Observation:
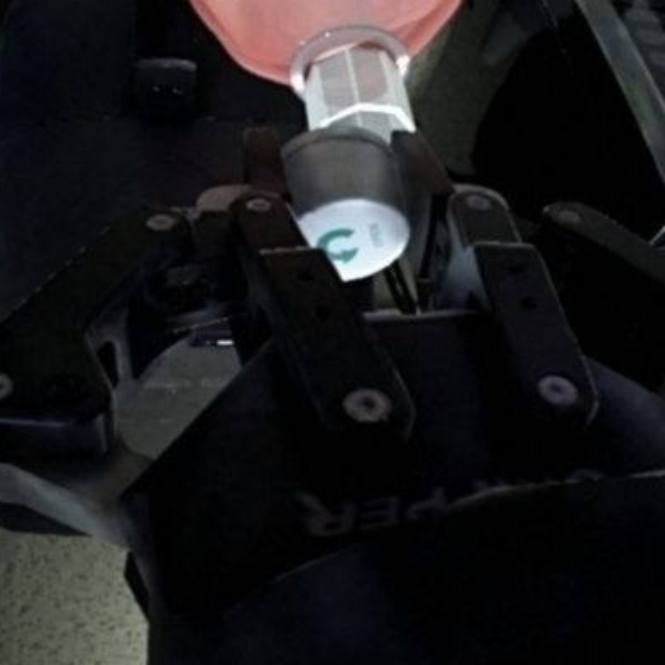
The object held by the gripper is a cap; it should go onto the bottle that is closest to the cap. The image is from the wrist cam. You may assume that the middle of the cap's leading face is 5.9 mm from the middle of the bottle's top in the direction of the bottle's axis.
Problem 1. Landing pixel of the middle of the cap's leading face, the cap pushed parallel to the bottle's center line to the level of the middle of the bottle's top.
[330, 151]
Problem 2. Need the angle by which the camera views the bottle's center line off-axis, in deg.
53.8
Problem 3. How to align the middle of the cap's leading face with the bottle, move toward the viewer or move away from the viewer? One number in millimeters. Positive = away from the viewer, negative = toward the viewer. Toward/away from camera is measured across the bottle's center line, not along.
-3.2
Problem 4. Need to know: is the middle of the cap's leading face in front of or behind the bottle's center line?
behind
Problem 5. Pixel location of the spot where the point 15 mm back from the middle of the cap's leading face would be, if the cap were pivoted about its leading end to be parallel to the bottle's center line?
[341, 222]
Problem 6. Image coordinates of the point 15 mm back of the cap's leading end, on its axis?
[342, 216]
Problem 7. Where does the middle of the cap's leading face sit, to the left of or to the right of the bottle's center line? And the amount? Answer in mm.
8.8 mm left
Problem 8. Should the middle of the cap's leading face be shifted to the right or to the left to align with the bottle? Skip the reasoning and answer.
right
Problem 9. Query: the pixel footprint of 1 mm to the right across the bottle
4.0
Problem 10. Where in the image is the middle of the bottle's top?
[363, 138]
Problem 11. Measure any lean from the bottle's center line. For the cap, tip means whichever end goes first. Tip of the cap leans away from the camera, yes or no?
Yes
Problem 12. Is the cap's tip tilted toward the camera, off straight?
No.
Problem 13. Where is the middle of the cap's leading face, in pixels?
[333, 170]
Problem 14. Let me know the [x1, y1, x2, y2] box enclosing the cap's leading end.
[271, 123, 395, 212]
